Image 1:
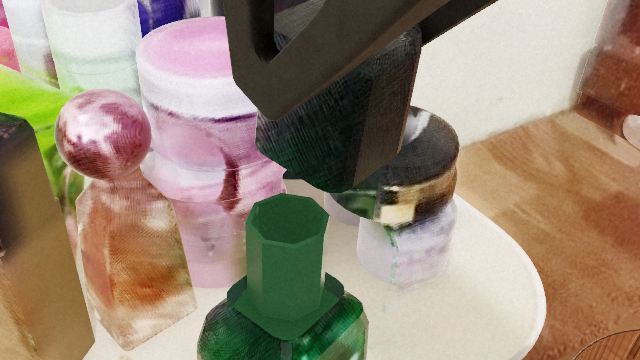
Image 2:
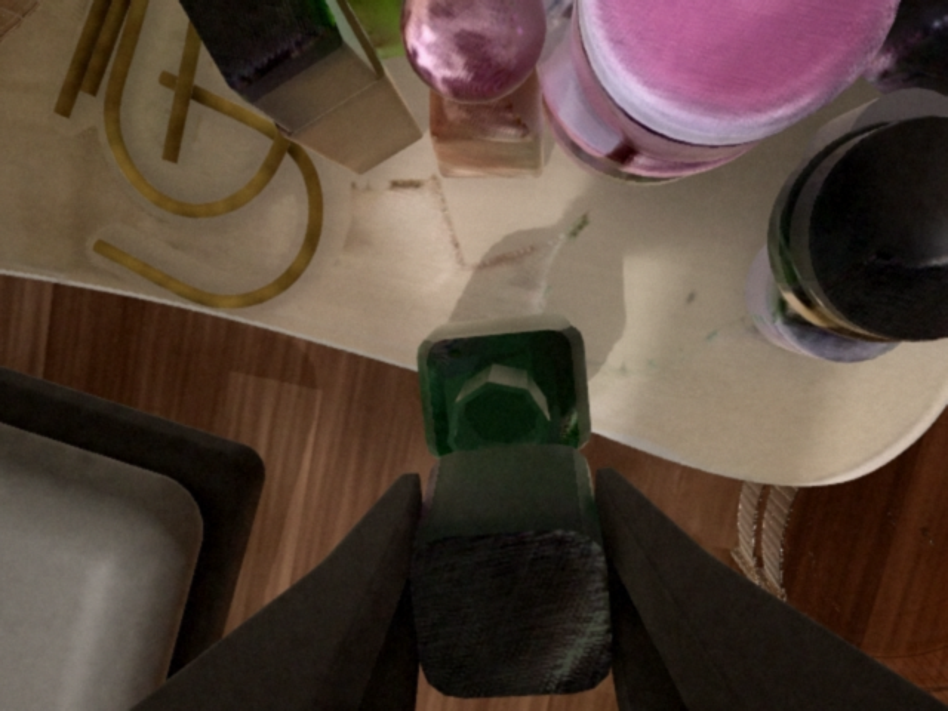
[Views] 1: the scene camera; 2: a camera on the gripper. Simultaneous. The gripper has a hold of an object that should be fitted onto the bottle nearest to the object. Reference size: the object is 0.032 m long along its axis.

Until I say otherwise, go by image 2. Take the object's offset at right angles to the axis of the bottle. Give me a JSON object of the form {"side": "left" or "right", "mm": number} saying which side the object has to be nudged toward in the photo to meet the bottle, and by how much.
{"side": "left", "mm": 4}
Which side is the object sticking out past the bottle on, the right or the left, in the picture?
right
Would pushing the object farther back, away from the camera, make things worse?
Yes
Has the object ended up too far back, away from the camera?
Yes
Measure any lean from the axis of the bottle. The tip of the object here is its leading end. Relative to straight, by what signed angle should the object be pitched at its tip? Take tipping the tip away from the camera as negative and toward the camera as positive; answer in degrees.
-4°
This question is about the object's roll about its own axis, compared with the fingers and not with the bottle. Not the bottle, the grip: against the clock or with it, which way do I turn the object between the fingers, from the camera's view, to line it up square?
with
